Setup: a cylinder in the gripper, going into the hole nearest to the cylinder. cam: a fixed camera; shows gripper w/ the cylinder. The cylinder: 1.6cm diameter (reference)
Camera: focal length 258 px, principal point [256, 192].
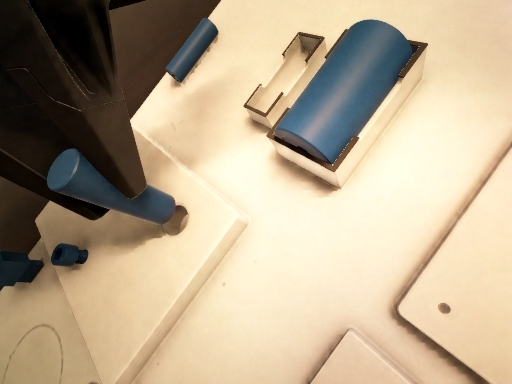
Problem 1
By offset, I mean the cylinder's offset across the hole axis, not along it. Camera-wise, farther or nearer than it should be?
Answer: Nearer
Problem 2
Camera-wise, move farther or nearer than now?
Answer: Farther
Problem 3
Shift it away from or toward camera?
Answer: Away
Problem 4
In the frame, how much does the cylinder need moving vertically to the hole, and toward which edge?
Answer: 3.0 mm, toward the bottom edge
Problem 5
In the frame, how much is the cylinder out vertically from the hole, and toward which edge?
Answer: 3.0 mm, toward the top edge
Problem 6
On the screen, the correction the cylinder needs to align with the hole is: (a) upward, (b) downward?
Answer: (b) downward
